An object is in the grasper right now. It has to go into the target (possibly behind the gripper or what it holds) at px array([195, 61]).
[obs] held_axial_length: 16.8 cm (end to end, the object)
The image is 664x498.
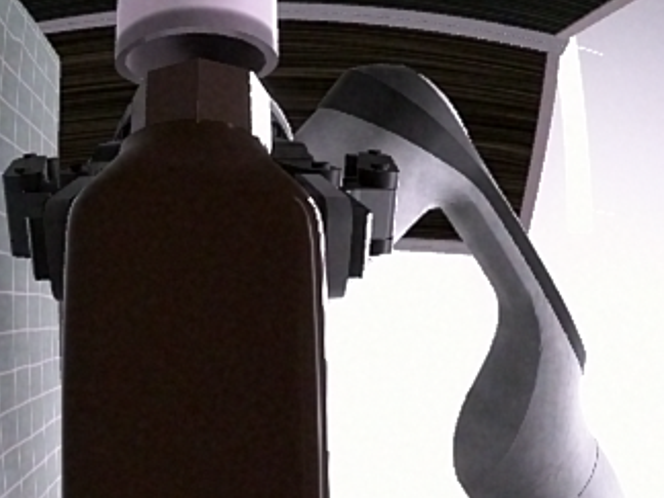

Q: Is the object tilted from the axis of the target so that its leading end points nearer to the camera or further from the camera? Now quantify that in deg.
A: Further, 13.1°
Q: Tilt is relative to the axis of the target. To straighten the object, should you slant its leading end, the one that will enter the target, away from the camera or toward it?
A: toward
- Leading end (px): (200, 96)
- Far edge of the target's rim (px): (196, 85)
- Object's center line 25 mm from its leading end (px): (200, 193)
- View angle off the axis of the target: 66.4°
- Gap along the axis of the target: 0.0088 m
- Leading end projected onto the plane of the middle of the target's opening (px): (199, 62)
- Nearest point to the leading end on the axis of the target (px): (196, 95)
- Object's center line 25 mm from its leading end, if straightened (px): (202, 200)
